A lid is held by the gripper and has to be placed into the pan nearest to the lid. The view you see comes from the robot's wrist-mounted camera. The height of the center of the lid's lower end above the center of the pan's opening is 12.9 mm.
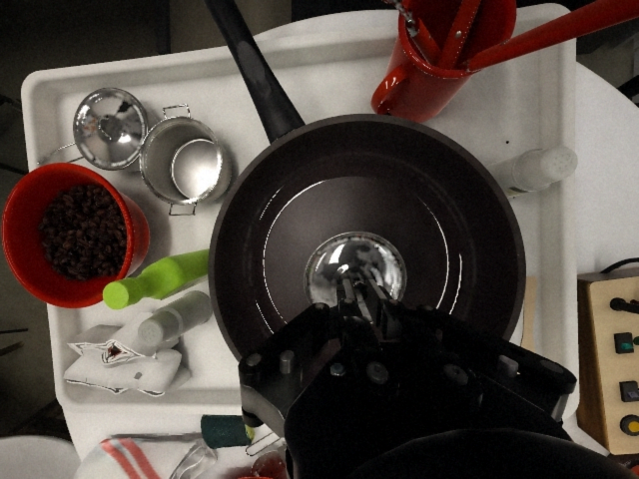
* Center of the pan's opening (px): (356, 274)
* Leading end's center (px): (354, 280)
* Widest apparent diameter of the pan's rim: 305 px
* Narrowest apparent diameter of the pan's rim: 298 px
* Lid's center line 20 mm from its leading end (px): (358, 290)
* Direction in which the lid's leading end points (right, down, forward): [0.01, -0.20, 0.98]
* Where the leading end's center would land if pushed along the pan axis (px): (353, 277)
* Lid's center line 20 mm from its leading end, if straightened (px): (357, 287)
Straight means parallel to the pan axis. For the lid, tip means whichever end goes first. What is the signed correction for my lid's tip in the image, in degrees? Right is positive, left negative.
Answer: 4°
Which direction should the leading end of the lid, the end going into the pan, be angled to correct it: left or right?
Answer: right
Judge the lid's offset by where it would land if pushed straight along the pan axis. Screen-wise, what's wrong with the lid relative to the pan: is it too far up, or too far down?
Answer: It's too far down on the screen.
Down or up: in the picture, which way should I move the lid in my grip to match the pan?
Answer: up
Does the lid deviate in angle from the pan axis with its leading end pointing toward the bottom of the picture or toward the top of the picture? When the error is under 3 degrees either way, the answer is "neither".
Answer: Up
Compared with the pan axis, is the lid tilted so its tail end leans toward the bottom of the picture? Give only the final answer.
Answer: Yes
